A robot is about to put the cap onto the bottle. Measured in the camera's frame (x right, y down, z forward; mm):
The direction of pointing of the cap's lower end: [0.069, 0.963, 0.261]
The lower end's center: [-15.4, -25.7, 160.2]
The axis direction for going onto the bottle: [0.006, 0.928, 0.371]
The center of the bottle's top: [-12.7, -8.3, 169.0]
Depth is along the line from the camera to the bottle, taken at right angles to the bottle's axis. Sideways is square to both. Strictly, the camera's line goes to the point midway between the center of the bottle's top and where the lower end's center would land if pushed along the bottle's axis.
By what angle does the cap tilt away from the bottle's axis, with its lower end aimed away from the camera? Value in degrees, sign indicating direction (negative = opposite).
-7
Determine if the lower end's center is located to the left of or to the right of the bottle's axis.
left
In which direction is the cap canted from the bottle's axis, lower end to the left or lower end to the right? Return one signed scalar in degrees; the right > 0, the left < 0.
+3
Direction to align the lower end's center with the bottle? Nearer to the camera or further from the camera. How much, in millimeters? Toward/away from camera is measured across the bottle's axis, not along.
1.5 mm further
